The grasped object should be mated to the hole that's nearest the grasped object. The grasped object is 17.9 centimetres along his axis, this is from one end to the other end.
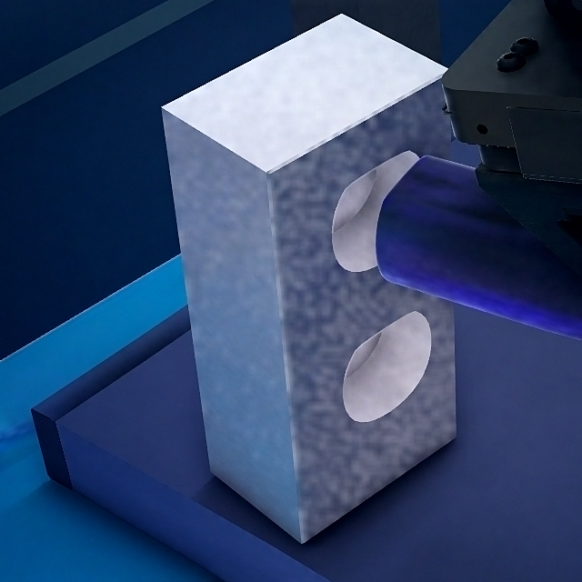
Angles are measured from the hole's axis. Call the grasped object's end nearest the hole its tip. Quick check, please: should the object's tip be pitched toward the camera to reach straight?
No
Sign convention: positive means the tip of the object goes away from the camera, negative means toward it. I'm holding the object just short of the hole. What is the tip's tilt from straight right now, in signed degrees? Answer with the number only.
-11
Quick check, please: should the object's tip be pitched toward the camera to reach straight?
No
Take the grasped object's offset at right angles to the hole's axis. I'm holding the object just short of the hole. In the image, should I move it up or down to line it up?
down
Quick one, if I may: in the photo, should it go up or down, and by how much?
Down, 2.0 mm
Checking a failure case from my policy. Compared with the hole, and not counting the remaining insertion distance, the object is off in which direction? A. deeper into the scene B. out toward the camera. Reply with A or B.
A
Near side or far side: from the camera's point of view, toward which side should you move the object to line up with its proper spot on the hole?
Near side
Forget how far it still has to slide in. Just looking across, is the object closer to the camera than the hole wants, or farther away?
farther away
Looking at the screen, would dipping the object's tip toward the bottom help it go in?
No
